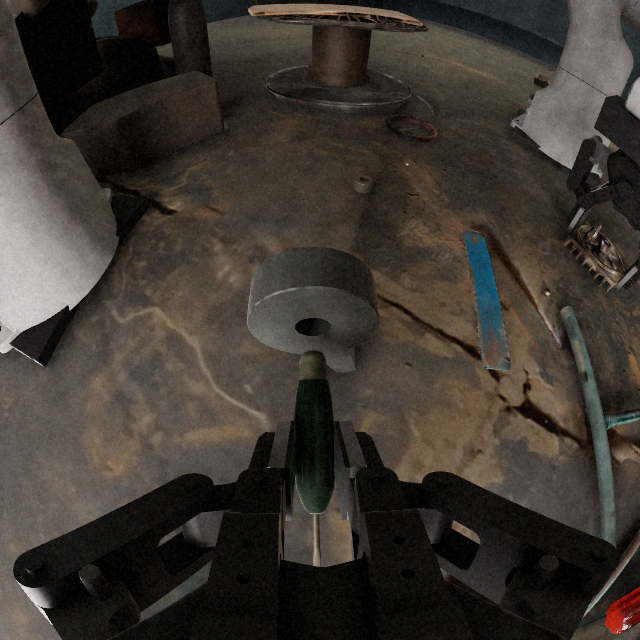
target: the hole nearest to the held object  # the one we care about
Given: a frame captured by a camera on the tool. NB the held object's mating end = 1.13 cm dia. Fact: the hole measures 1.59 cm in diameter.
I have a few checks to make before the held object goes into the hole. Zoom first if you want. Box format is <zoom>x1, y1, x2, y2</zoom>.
<zoom>210, 310, 390, 490</zoom>
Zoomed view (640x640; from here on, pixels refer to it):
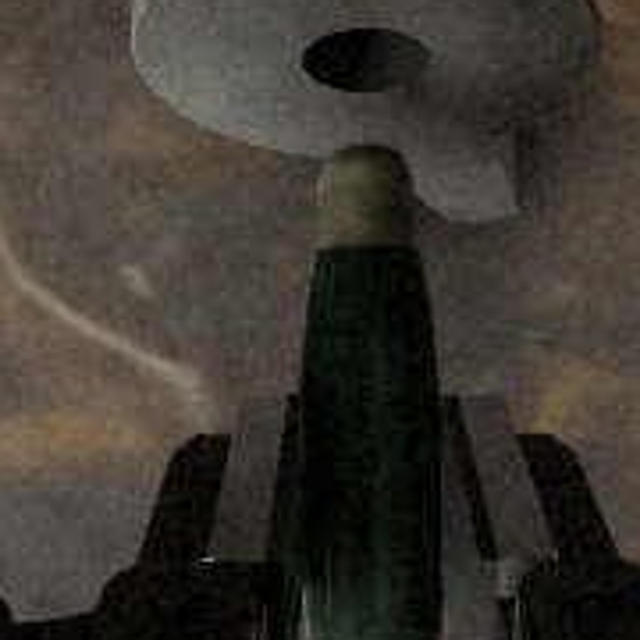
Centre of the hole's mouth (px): [367, 62]
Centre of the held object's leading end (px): [365, 145]
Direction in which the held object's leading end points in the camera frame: [-0.02, -0.96, 0.28]
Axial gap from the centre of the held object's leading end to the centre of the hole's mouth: 10 mm
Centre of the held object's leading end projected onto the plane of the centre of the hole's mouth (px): [365, 69]
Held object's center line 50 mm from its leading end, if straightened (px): [370, 575]
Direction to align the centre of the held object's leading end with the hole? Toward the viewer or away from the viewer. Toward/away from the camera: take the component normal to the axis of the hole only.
Toward
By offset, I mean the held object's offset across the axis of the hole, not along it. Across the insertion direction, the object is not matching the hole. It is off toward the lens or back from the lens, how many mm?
Back from the lens, 2 mm.
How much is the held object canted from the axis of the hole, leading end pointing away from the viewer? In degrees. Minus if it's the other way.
-14.8
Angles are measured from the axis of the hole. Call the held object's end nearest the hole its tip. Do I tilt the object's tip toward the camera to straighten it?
No.
